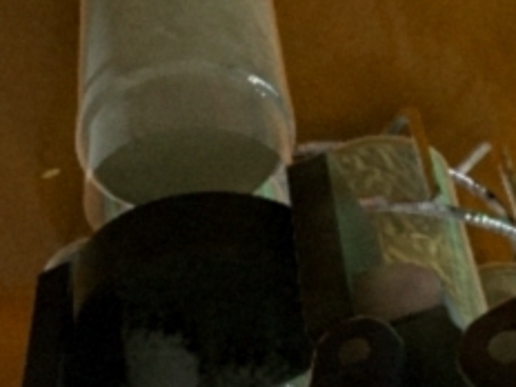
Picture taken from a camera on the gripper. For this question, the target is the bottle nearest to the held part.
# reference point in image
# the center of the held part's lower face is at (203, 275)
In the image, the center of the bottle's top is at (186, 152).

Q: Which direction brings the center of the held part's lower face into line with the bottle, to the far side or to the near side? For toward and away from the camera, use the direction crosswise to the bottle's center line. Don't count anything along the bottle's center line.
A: far side
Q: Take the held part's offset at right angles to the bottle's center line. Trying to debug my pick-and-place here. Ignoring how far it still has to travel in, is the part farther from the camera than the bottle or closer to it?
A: Closer
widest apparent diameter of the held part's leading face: 260 px
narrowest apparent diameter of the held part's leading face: 155 px
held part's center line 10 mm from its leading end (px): (207, 323)
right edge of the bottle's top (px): (282, 145)
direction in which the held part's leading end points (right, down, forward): [-0.01, -0.75, 0.66]
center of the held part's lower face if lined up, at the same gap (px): (195, 285)
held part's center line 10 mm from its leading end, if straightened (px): (207, 323)
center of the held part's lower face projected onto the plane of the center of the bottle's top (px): (193, 142)
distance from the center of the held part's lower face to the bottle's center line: 3.2 mm
